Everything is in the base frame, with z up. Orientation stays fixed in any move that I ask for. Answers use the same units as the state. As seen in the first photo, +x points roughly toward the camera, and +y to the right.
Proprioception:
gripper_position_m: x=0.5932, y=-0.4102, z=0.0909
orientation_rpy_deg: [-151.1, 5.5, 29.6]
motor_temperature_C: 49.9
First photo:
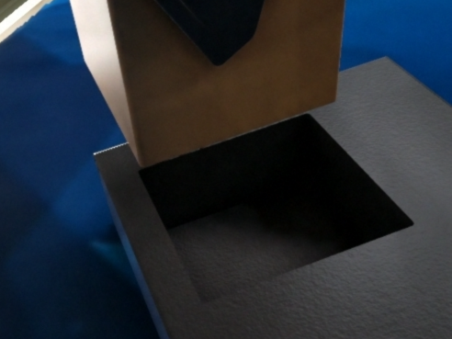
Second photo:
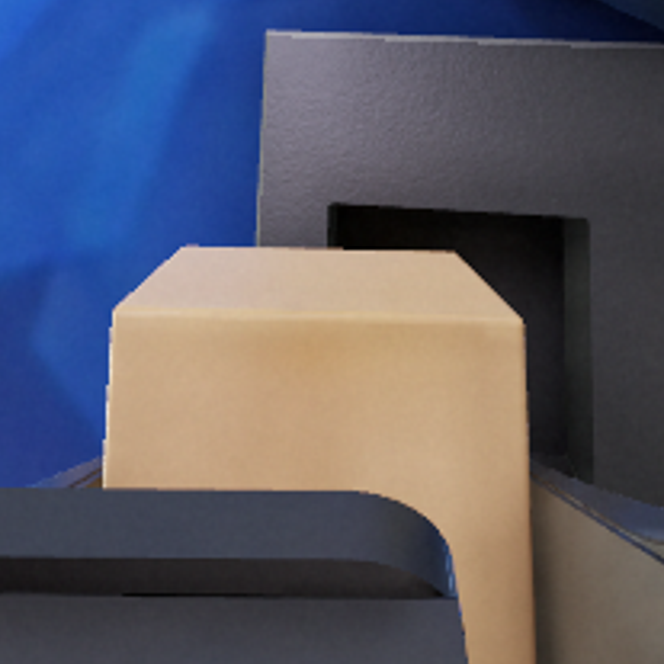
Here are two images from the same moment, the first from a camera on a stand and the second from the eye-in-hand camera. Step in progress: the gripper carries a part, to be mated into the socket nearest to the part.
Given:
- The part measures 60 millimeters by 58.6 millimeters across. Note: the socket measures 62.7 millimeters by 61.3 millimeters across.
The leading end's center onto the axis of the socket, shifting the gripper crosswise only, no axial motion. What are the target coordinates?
x=0.6175, y=-0.3921, z=0.0909
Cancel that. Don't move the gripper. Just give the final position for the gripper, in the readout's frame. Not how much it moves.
x=0.5932, y=-0.4102, z=0.0909
